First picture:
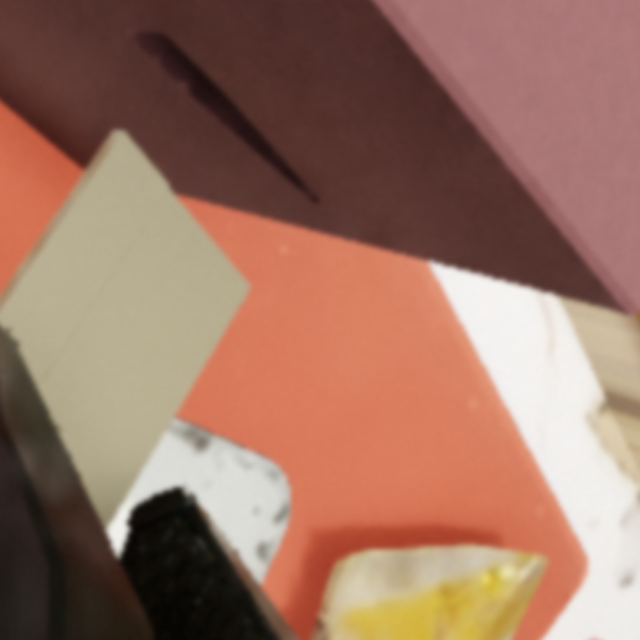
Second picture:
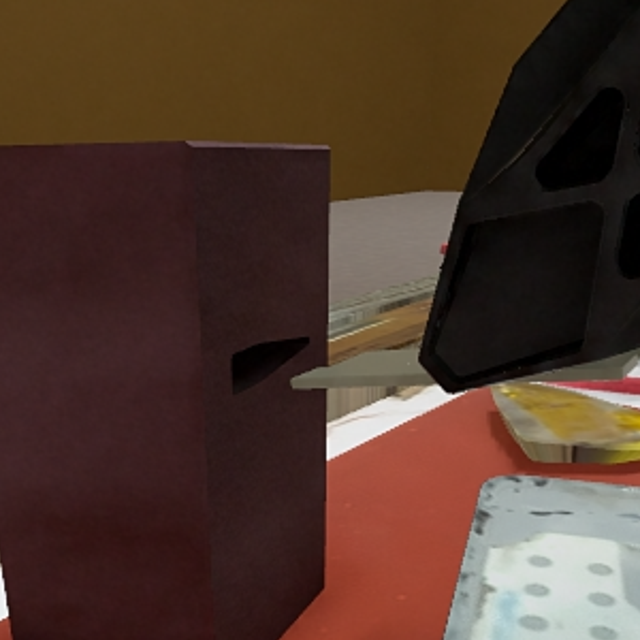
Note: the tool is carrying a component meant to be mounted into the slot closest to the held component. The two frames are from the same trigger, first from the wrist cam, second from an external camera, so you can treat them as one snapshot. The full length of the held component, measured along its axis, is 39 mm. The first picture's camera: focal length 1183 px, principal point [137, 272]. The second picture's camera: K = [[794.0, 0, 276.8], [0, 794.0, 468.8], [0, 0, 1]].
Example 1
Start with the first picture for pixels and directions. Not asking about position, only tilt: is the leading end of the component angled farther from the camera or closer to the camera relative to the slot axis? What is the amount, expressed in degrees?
Farther, 13°

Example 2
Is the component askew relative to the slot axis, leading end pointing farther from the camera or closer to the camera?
Farther

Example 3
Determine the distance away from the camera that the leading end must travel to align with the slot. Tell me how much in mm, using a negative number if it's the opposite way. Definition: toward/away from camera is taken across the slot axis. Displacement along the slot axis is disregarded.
-2

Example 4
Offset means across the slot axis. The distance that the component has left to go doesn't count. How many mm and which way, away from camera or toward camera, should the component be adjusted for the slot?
2 mm toward the camera.

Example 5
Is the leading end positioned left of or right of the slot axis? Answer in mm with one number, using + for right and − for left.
0

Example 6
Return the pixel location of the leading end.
[188, 211]

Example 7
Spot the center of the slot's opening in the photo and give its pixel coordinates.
[236, 123]

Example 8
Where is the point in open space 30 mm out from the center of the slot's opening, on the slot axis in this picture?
[33, 449]

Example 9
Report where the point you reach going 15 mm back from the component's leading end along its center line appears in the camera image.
[90, 365]

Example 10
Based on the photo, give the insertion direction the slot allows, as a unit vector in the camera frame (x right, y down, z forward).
[0.52, -0.84, 0.15]

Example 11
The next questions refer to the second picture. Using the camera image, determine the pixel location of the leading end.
[330, 367]

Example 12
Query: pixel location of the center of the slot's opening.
[274, 356]

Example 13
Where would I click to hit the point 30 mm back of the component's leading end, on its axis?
[558, 357]

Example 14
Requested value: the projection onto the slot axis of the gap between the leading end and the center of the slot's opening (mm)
8 mm

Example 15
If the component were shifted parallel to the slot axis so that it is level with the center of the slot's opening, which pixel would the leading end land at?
[278, 361]

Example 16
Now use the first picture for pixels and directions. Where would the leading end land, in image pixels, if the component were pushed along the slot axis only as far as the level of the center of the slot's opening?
[238, 131]
